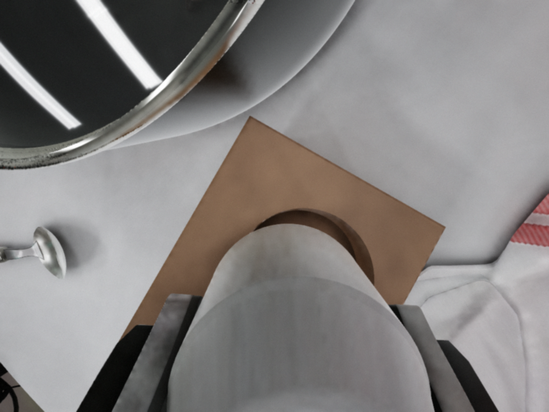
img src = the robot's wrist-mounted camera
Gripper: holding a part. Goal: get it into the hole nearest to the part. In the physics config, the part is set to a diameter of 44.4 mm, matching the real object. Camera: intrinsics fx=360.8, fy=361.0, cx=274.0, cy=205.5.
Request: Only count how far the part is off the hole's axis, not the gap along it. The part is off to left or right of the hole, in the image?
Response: Left
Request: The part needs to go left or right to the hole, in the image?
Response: Right
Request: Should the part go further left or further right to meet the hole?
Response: right
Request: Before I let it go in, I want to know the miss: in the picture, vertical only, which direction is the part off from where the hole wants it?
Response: Down
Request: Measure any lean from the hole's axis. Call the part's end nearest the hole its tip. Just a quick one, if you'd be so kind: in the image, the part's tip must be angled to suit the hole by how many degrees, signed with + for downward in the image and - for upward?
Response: +5°
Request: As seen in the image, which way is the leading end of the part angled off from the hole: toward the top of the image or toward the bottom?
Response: top
